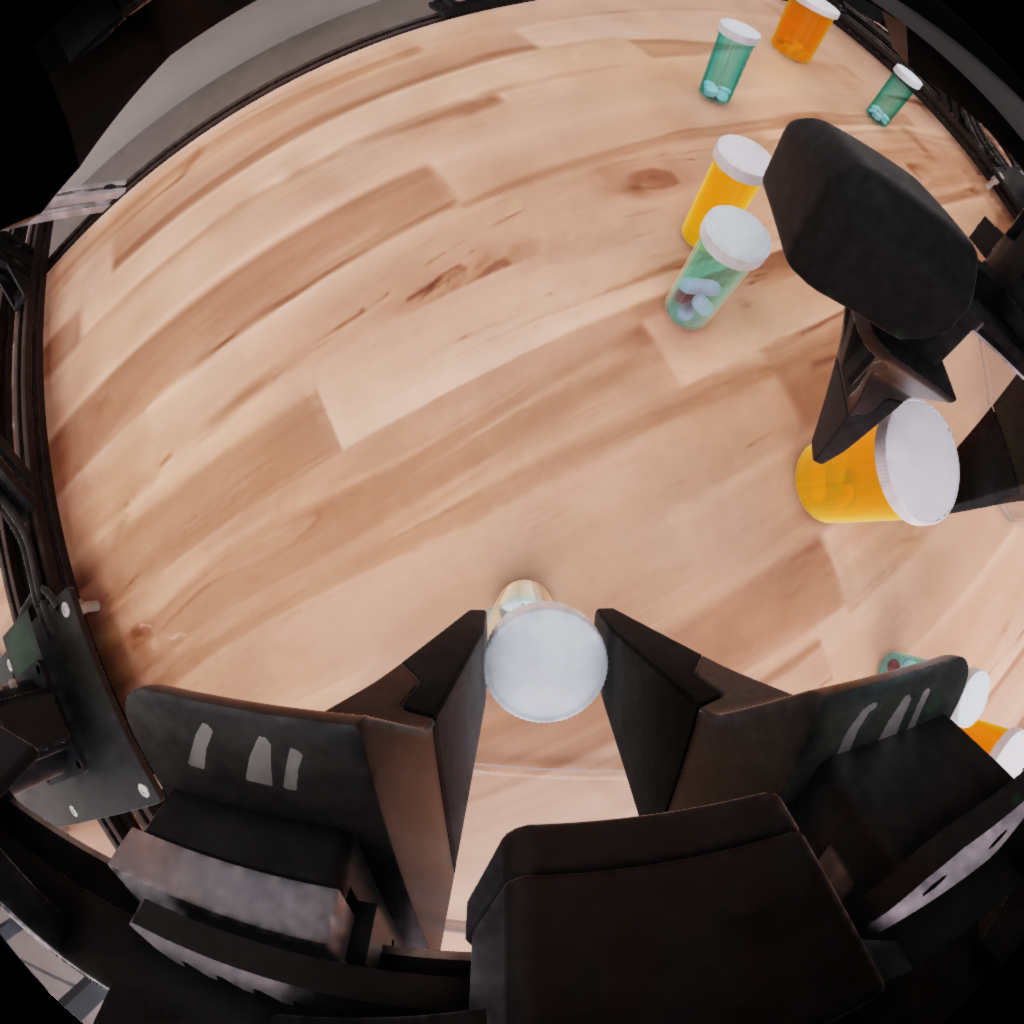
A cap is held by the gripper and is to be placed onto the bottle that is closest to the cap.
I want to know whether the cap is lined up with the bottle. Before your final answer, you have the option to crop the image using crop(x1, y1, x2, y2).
crop(450, 560, 670, 780)
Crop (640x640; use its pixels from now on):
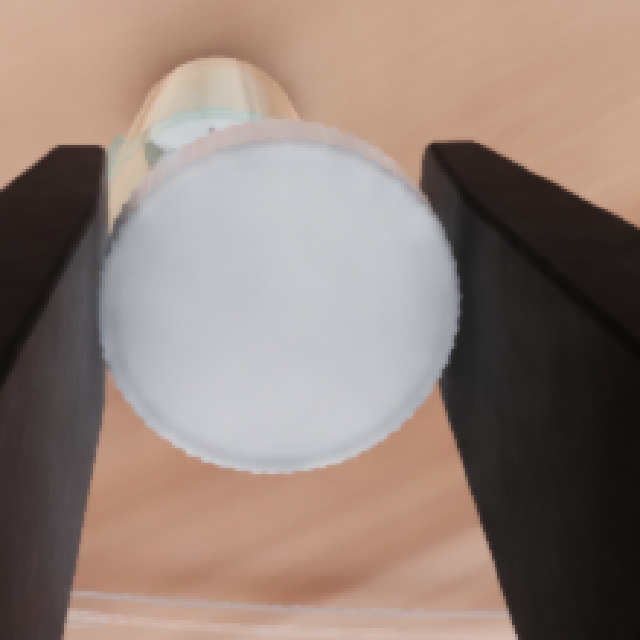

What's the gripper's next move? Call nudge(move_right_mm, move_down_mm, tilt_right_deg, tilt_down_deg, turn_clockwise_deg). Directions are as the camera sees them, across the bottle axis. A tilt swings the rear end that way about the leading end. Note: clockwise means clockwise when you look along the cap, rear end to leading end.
nudge(-4.5, 0.7, -1, -5, 0)

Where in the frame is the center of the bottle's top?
[216, 228]

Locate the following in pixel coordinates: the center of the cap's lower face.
[275, 285]

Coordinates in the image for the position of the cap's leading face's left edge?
[100, 285]

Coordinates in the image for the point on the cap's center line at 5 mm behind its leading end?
[278, 307]

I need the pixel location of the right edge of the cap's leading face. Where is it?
[447, 280]

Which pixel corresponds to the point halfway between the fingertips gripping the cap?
[263, 211]

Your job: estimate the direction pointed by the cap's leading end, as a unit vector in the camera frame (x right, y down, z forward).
[0.01, -0.02, 1.00]

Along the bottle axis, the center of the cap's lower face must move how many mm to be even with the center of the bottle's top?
Can't tell exactly when looking along the axis: roughly 12 to 26 mm. A side view would settle it.

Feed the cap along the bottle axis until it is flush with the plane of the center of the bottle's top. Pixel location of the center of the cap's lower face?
[264, 221]

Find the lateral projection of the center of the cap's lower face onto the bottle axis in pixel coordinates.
[215, 294]

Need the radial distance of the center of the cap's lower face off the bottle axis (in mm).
5 mm
